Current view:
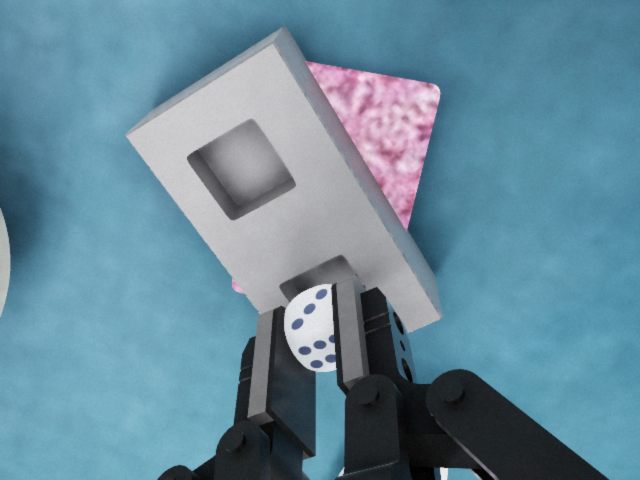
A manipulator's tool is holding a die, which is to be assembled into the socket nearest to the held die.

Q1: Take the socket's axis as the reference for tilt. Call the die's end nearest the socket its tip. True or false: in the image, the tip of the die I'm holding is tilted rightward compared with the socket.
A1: False
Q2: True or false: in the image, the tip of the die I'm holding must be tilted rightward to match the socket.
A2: True
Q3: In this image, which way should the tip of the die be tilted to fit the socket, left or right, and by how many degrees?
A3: Right, 7 degrees
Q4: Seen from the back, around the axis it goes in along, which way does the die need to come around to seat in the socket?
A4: Counterclockwise
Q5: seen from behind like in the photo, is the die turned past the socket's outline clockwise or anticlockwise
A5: clockwise
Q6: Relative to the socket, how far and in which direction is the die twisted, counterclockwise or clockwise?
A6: It's twisted 2° clockwise.
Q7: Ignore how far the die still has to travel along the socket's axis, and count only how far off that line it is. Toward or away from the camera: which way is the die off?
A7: Toward the camera
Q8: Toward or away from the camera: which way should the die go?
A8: Away from the camera
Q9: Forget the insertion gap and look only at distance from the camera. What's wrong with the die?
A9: Too close to the camera.
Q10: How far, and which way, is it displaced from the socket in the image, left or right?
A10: 1.4 mm left
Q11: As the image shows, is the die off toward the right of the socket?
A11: No
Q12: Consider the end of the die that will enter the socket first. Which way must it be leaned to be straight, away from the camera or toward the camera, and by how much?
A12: Away from the camera, 10°
